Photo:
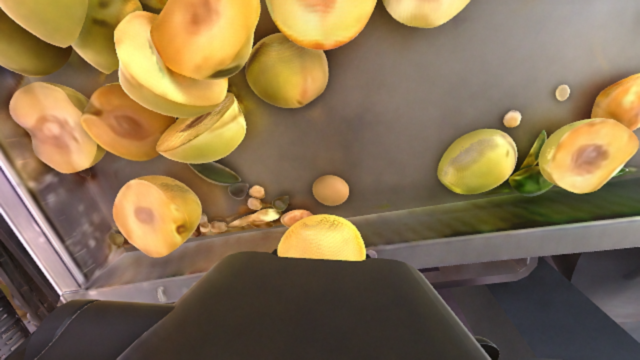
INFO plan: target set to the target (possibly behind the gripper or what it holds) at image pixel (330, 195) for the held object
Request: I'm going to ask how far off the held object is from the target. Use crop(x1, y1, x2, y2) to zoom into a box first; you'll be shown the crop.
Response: crop(220, 160, 390, 330)
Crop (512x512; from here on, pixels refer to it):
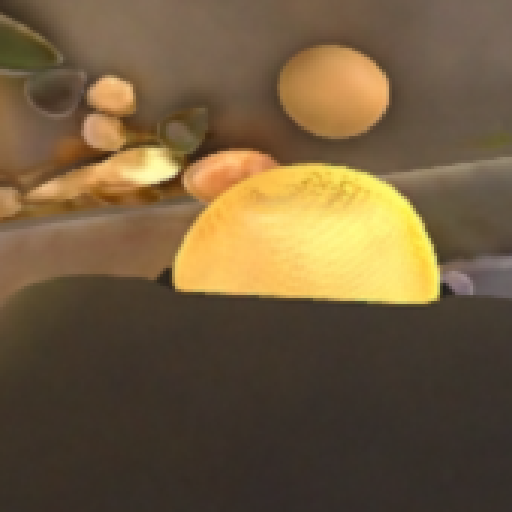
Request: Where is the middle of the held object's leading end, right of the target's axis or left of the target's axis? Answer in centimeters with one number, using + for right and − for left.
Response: -0.3
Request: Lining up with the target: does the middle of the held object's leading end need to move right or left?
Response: Right
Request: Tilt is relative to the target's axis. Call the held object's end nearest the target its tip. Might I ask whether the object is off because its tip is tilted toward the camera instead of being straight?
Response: No
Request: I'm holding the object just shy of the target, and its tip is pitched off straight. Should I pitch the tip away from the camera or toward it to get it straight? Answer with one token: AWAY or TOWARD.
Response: TOWARD
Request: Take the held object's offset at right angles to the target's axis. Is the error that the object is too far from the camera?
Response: Yes
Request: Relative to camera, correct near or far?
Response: Near
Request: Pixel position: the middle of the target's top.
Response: (333, 107)
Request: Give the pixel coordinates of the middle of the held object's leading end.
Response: (310, 297)
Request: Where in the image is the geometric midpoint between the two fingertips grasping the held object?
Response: (302, 293)
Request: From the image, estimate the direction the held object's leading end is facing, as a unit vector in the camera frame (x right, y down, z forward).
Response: [0.04, -0.30, 0.95]
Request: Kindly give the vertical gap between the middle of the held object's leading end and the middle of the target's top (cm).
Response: 7.0 cm
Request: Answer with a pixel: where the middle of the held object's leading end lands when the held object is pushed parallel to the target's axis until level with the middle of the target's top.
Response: (321, 138)
